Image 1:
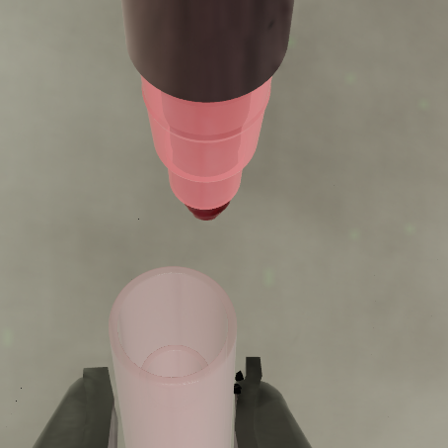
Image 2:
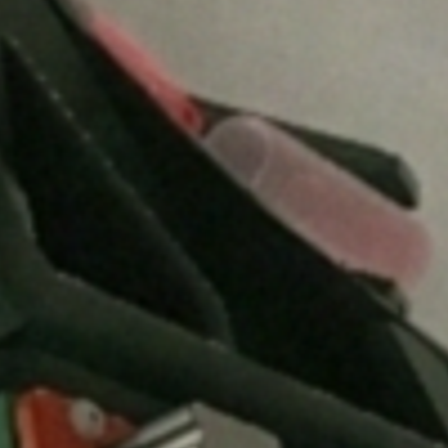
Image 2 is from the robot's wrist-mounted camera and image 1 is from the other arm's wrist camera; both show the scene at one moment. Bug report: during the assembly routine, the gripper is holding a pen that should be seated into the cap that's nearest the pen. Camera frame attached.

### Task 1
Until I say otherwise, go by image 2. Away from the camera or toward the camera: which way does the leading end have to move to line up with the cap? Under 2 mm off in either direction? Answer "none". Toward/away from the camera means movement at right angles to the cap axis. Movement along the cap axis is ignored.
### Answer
away
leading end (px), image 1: (207, 212)
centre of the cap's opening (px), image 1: (172, 324)
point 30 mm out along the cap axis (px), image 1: (164, 170)
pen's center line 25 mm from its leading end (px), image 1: (211, 47)
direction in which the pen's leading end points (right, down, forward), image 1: [0.02, 0.47, 0.88]
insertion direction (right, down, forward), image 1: [0.02, 0.48, 0.88]
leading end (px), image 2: (196, 130)
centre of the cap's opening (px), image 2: (233, 157)
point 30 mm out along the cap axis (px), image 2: (87, 61)
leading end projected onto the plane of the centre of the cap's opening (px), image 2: (261, 173)
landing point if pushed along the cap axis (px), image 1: (206, 278)
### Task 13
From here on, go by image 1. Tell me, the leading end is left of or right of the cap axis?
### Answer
right
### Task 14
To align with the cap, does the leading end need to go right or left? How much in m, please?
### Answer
left, 0.0034 m
